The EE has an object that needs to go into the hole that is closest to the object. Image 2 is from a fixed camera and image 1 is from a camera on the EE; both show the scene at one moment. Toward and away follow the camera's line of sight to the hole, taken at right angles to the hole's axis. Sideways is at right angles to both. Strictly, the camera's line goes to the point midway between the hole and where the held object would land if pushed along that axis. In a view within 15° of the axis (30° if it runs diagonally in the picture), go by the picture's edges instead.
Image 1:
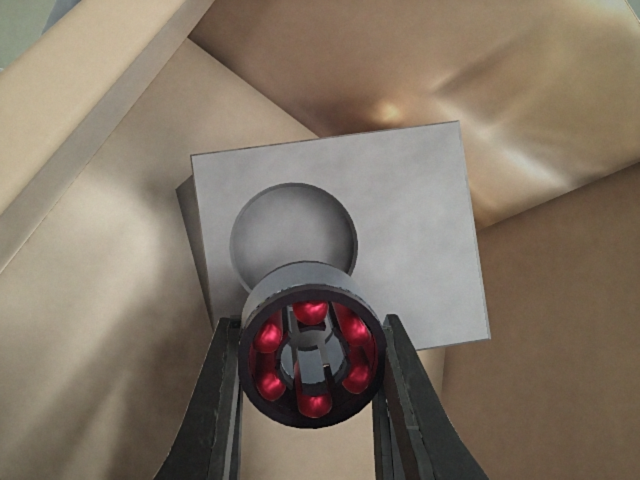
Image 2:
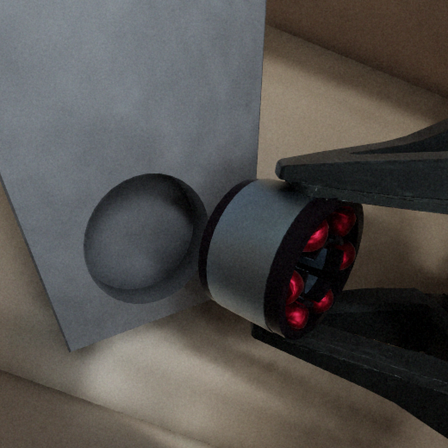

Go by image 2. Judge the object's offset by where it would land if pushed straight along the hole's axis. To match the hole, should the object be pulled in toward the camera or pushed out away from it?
Pulled in
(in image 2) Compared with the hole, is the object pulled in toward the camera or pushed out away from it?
Pushed out
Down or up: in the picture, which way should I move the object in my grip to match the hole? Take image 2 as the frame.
down
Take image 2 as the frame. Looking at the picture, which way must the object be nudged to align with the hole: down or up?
Down
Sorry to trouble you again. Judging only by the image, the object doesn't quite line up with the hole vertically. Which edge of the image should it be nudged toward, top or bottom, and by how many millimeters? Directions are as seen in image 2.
Bottom, 15.2 mm
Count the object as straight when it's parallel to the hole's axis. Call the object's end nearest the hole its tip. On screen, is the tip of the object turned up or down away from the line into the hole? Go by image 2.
down
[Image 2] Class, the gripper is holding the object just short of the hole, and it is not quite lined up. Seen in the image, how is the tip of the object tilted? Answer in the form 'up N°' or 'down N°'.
down 10.6°
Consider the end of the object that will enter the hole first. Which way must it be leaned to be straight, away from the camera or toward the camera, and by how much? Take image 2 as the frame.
Away from the camera, 9.7°
